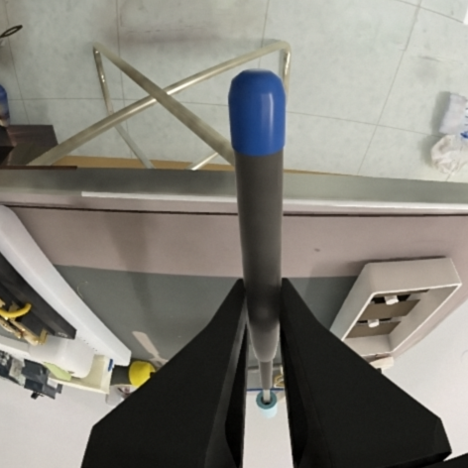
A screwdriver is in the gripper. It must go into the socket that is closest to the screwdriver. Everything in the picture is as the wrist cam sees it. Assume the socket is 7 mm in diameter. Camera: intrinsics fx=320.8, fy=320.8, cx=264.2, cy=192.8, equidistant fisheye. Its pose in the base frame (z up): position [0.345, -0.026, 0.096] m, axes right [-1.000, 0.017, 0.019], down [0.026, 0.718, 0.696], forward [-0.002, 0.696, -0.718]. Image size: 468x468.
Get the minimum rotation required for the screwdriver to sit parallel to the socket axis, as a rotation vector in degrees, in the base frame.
[-8, 0, 1]
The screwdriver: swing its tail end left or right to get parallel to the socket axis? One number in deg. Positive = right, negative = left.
-1
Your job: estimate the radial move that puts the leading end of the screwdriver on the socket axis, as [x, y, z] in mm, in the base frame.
[0.3, 0.0, -0.6]
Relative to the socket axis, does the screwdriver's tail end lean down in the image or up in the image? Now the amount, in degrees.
up, 8 degrees
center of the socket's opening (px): [266, 399]
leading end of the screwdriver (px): [266, 399]
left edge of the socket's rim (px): [260, 399]
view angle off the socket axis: 9 degrees
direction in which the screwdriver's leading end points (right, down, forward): [0.02, 0.81, 0.59]
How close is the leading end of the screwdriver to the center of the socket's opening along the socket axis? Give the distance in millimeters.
Can't tell exactly when looking along the axis: about 0 to 13 mm. A side view would settle it.
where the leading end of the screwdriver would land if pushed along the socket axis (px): [266, 400]
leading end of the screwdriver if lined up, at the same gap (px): [266, 398]
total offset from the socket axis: 1 mm
